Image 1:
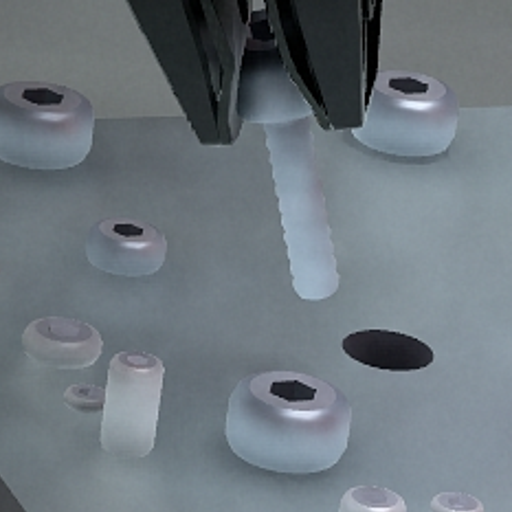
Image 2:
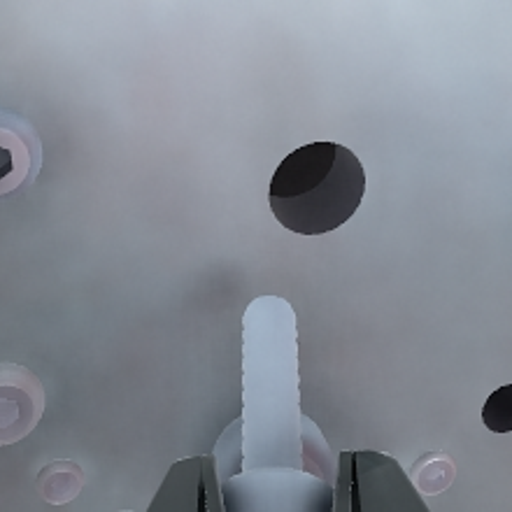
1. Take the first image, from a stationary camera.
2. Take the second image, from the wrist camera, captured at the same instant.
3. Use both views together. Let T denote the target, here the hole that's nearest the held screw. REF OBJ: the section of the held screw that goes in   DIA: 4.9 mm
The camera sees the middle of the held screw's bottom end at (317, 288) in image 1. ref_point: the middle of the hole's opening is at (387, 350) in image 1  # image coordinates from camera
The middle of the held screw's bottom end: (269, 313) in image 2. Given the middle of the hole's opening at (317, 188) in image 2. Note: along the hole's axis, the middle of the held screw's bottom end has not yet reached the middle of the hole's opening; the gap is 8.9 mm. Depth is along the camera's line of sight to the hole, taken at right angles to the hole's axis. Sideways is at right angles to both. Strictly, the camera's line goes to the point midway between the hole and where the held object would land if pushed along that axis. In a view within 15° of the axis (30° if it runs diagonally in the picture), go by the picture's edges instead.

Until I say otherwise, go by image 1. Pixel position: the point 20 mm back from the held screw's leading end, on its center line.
(287, 125)
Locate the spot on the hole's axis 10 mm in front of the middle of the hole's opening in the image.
(400, 265)
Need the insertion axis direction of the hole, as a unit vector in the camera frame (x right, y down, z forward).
[-0.15, 0.89, 0.44]
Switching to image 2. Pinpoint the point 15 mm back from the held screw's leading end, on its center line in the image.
(271, 435)
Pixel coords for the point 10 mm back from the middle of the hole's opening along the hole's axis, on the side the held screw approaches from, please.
(351, 233)
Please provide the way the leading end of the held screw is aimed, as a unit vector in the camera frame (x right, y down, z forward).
[-0.02, -0.48, 0.88]
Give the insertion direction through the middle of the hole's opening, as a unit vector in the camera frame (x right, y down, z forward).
[-0.28, -0.31, 0.91]
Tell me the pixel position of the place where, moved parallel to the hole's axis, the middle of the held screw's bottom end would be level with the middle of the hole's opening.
(244, 268)
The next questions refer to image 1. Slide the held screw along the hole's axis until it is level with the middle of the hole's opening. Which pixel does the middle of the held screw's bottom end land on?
(306, 364)
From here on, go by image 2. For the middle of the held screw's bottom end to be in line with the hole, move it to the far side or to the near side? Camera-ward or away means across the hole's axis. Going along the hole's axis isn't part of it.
near side
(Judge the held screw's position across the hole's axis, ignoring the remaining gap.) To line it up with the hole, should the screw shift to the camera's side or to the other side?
the camera's side
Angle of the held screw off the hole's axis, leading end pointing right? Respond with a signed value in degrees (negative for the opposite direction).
18.0
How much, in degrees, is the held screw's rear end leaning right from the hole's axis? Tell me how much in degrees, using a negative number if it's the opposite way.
-18.0
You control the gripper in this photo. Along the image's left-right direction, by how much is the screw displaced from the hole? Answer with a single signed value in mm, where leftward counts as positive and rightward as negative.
+10.3 mm
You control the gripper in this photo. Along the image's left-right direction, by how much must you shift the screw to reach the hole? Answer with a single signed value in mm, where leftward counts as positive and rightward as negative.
-10.3 mm
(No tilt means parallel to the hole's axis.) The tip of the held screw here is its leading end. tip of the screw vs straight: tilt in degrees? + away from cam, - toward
-1.7°
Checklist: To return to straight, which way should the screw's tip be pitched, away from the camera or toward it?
The tip should be pitched 1.7° away from the camera.
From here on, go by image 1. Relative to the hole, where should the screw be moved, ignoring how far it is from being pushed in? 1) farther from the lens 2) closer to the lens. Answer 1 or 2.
1
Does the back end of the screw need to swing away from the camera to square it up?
Yes
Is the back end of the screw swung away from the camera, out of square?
No
